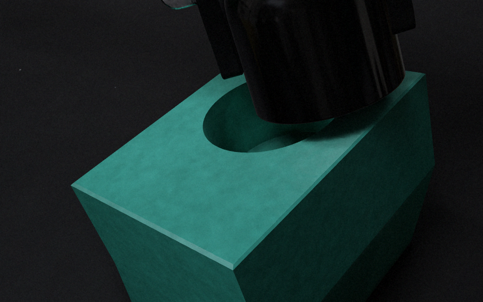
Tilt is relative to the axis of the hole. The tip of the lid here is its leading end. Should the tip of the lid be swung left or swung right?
It should be swung left.
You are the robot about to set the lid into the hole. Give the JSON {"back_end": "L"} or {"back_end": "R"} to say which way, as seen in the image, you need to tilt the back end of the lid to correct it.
{"back_end": "R"}
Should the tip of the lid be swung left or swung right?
It should be swung left.
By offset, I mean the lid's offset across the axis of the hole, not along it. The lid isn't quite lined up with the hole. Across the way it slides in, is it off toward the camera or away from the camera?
toward
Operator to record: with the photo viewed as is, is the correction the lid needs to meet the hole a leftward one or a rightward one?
Leftward
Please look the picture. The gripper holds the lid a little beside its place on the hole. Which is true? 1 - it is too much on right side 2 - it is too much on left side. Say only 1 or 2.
1
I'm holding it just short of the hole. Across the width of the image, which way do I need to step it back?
To the left.
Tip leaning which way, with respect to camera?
Toward the camera.
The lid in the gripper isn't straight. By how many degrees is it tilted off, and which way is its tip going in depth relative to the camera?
10°, tip toward the camera
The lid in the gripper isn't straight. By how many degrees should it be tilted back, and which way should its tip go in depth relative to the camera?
10°, tip away from the camera
